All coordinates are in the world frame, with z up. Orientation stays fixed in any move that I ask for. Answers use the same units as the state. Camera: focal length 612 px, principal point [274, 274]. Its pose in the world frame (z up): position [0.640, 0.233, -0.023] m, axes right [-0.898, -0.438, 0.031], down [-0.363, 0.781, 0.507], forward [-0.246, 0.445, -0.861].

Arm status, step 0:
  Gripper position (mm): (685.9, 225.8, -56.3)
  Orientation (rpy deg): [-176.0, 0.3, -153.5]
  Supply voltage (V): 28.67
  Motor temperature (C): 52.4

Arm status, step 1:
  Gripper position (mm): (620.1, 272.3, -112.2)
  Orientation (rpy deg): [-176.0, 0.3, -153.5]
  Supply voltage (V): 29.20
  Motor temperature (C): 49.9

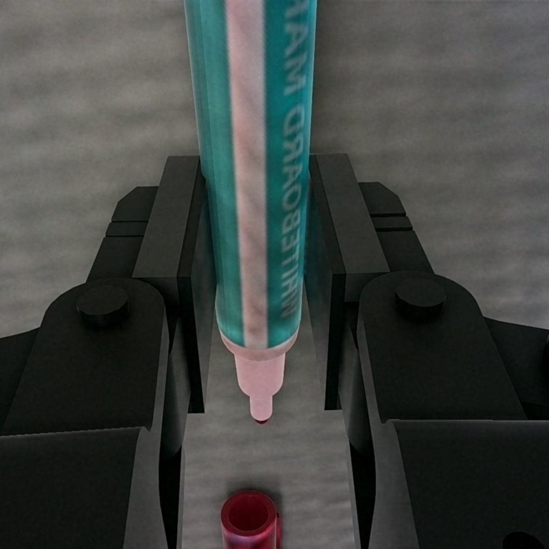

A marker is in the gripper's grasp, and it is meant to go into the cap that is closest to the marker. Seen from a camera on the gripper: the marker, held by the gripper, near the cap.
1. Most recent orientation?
[-176.0, 0.3, -153.5]
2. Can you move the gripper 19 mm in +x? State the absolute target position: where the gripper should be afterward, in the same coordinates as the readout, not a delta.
(639.1, 272.3, -112.2)
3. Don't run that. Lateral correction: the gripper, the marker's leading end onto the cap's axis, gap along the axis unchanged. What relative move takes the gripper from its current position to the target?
(4.0, 2.0, -2.5)
